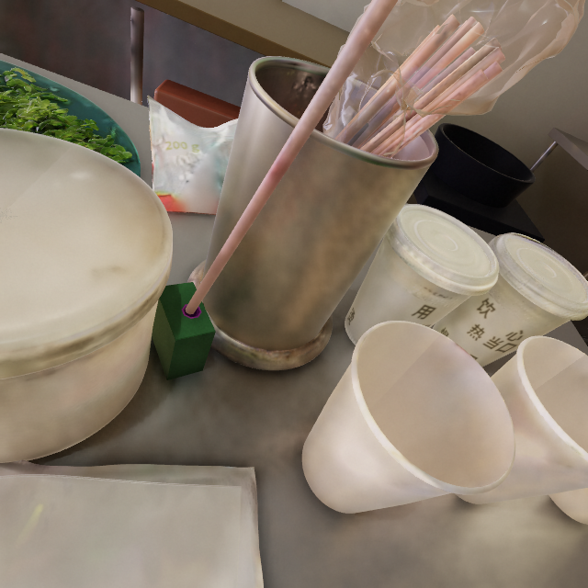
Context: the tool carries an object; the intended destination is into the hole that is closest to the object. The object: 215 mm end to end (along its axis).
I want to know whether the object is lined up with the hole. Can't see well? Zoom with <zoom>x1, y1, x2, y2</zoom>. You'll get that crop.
<zoom>120, 260, 220, 360</zoom>
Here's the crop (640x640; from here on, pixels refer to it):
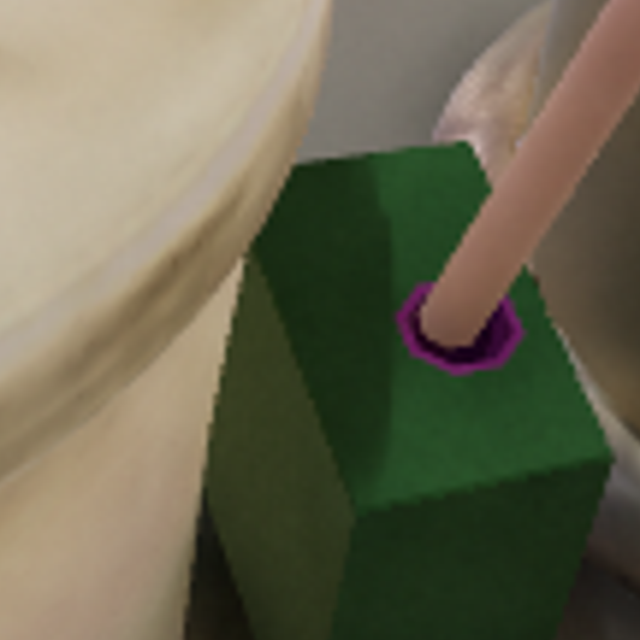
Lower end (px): [449, 322]
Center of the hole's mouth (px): [460, 325]
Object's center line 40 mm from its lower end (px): [605, 76]
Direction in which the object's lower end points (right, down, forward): [-0.50, 0.50, 0.71]
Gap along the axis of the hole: 2 mm
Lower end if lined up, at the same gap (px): [462, 314]
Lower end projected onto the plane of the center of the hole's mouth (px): [446, 332]
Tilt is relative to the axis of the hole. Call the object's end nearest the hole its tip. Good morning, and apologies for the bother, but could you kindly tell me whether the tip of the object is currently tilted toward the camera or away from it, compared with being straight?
Away
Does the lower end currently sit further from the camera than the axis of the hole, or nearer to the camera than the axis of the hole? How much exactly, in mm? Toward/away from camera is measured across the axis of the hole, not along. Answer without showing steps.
Nearer, 1 mm
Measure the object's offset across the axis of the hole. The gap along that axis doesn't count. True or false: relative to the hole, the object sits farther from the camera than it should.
False
